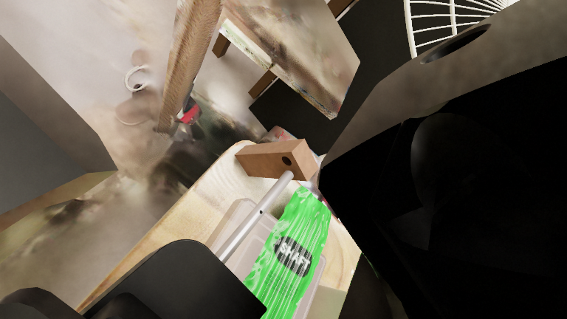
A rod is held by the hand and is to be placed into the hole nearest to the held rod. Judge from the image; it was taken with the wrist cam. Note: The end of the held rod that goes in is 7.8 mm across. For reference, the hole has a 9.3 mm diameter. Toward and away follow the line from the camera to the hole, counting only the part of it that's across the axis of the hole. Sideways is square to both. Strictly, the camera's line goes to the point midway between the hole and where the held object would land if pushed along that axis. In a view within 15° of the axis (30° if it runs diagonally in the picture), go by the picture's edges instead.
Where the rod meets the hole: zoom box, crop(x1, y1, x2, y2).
crop(240, 130, 340, 230)
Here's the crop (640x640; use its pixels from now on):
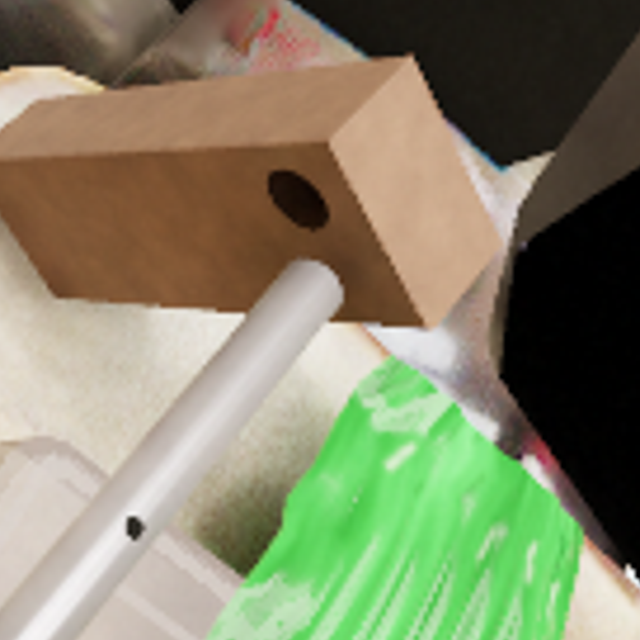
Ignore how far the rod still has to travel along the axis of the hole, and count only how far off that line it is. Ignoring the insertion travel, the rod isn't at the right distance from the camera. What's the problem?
It's too far from the camera.
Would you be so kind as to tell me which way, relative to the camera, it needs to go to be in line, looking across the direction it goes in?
Toward the camera
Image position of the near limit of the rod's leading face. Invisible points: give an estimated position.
(333, 264)
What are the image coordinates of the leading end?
(319, 279)
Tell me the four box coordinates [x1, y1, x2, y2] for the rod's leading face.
[292, 253, 347, 304]
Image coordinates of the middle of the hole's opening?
(297, 200)
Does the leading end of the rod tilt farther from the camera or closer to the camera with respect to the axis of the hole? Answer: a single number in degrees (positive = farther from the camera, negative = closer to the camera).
5
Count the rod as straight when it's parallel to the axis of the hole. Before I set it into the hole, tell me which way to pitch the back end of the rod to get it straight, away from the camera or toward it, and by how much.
Away from the camera by 5°
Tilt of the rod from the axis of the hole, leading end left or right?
Left
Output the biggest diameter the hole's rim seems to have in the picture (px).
76 px
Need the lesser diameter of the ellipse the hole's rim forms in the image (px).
41 px
